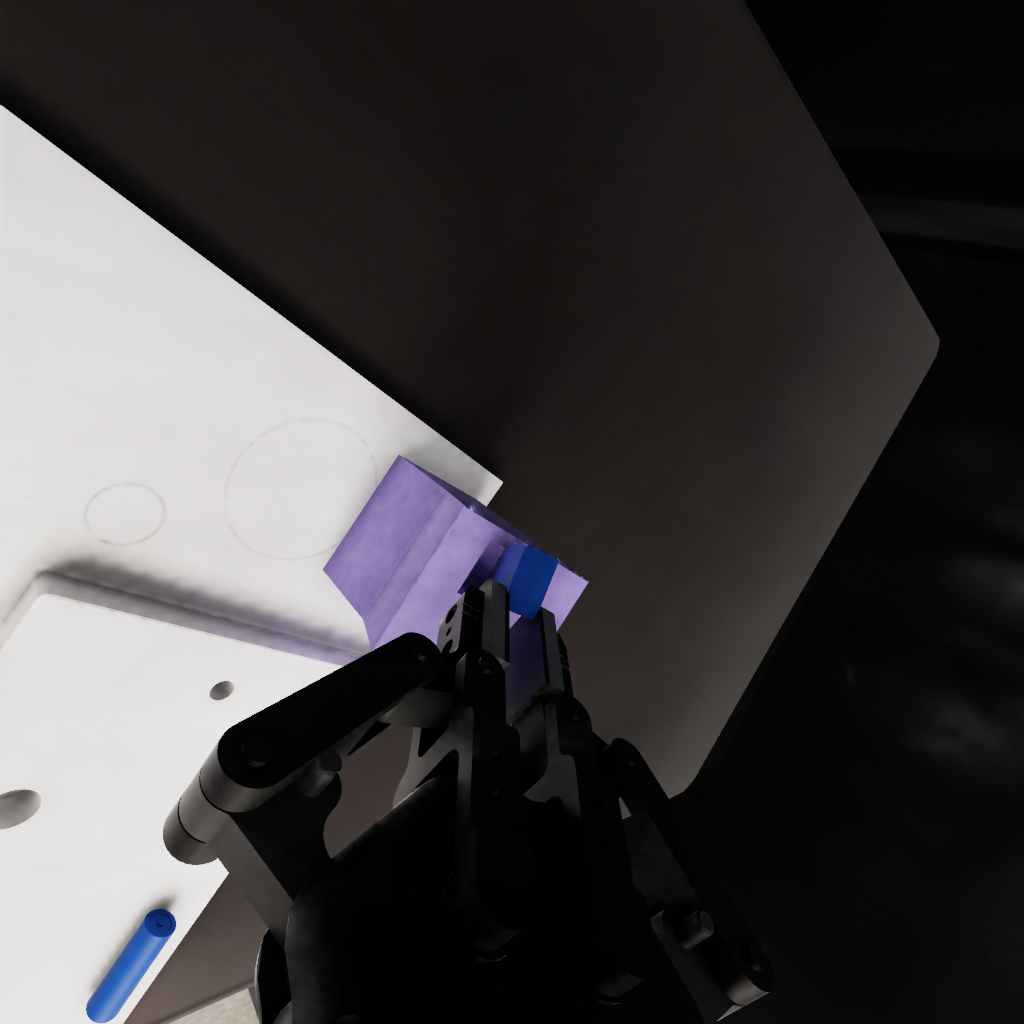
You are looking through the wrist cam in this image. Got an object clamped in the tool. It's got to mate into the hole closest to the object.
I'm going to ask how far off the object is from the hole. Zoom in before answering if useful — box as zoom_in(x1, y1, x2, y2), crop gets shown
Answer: zoom_in(410, 520, 570, 680)
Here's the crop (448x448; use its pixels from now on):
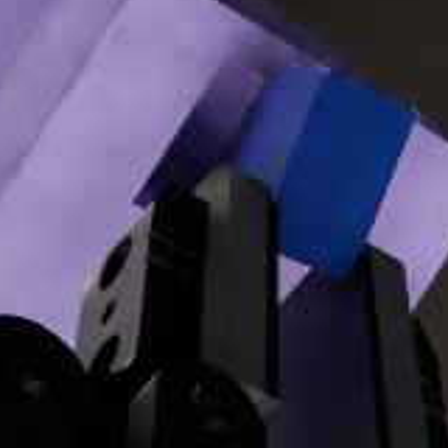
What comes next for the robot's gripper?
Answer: Swing the object's tail end 12 degrees toward the bottom of the picture, pivoting on its leading end. Roll it 7 degrees clockwise, as seen from its tail end. Move the object 4.3 mm to the left and 1.4 mm toward the bottom of the picture. Then slide it straight in.
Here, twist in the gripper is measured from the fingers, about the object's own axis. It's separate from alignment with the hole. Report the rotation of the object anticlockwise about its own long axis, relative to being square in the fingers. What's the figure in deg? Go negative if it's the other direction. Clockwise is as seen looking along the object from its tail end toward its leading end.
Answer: 7
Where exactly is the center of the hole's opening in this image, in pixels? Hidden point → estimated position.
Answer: (222, 153)
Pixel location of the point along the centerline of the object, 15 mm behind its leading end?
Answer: (305, 165)
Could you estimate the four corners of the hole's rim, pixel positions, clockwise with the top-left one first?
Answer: (226, 54), (310, 104), (218, 249), (132, 203)
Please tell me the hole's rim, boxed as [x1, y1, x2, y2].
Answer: [132, 54, 310, 249]
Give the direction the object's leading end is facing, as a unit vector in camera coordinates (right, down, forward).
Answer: [-0.32, -0.01, 0.95]
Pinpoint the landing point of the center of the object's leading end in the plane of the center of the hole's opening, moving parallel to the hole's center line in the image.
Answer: (254, 139)
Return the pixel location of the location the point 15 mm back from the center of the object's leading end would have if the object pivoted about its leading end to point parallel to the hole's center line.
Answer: (307, 192)
